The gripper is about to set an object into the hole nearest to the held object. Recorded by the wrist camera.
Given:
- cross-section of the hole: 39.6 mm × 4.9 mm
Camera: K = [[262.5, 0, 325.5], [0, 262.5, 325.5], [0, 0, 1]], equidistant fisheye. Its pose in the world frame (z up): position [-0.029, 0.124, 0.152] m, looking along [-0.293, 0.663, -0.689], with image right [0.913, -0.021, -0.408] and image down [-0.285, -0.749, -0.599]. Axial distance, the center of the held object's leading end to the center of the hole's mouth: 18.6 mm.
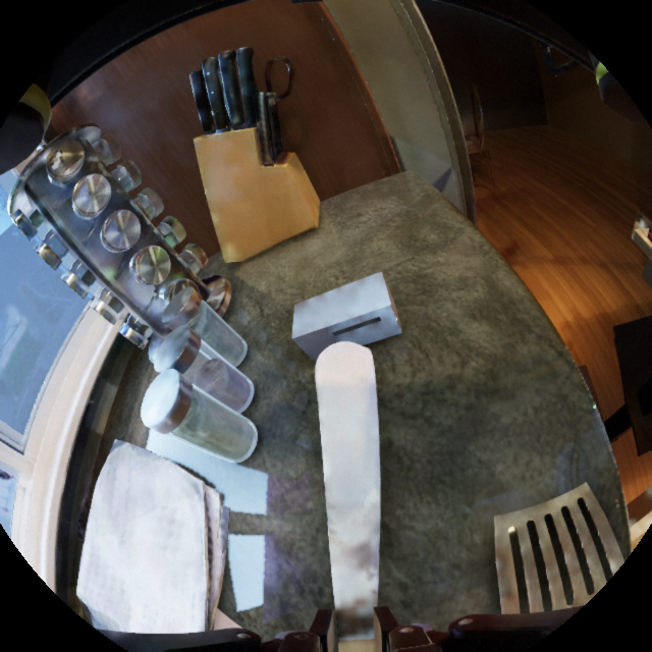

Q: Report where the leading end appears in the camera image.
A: (343, 342)
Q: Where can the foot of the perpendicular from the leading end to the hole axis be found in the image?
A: (358, 346)
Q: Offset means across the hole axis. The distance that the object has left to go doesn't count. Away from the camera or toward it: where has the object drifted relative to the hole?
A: Toward it
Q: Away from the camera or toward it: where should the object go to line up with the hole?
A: Away from it
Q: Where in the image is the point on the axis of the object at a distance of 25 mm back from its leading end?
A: (345, 372)
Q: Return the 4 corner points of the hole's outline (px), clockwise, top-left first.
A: (331, 332), (379, 316), (381, 320), (333, 336)
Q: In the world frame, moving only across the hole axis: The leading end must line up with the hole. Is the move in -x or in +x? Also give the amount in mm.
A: +x, 8.4 mm
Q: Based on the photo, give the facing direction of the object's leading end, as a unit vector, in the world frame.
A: [0.00, 1.00, -0.02]
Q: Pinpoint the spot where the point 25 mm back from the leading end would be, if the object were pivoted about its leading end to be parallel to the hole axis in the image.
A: (345, 373)
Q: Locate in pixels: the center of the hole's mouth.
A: (356, 326)
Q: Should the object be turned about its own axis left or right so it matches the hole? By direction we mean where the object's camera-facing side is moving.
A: left
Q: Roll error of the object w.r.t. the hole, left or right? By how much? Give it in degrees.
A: right, 21 deg
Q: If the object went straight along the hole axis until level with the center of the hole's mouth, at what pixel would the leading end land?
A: (341, 322)
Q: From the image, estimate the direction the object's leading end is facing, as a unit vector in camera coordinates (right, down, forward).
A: [-0.02, -0.73, 0.68]
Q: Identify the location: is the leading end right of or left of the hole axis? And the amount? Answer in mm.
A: left, 10.5 mm
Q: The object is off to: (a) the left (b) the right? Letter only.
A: a
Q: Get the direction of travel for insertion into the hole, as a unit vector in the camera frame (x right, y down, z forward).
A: [-0.02, -0.75, 0.66]
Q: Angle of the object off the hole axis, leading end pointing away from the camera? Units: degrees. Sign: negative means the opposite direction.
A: 1
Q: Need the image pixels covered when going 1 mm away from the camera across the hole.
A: 0.9
